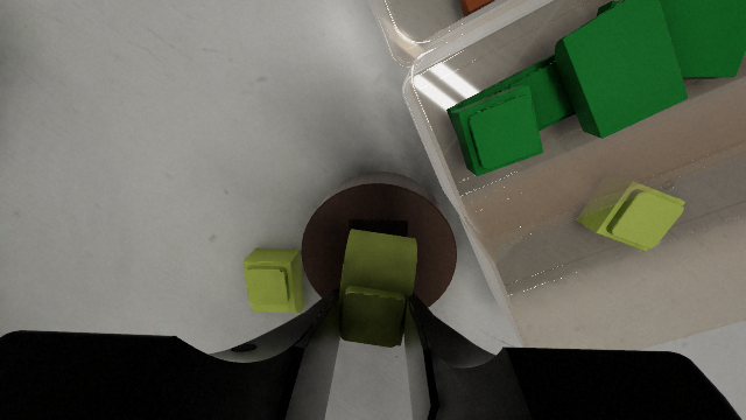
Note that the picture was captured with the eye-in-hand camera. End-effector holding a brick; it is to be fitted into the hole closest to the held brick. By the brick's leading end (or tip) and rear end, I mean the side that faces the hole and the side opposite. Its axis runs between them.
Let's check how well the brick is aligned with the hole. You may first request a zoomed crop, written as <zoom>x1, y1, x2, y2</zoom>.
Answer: <zoom>260, 160, 410, 310</zoom>
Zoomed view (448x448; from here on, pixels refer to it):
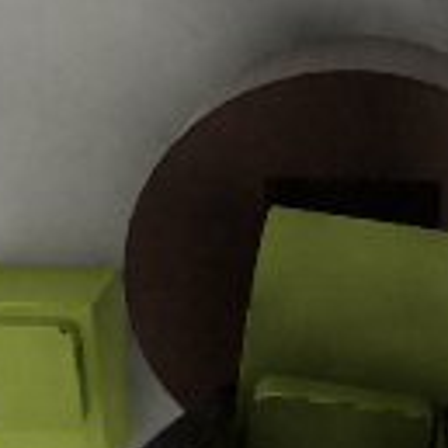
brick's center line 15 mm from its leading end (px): (343, 398)
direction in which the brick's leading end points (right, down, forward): [0.05, -0.31, 0.95]
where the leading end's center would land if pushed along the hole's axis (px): (352, 293)
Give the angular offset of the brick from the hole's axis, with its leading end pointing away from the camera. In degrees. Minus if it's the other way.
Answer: 1.4
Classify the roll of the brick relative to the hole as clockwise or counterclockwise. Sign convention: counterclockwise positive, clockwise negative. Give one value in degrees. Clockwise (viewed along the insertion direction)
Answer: -7.5
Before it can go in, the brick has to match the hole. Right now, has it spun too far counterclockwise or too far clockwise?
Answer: clockwise
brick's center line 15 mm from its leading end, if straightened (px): (341, 400)
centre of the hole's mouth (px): (350, 296)
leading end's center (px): (347, 346)
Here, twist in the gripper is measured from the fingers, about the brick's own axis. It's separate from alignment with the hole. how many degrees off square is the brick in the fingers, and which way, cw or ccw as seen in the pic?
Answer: 8.3° cw
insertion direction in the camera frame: [0.07, -0.33, 0.94]
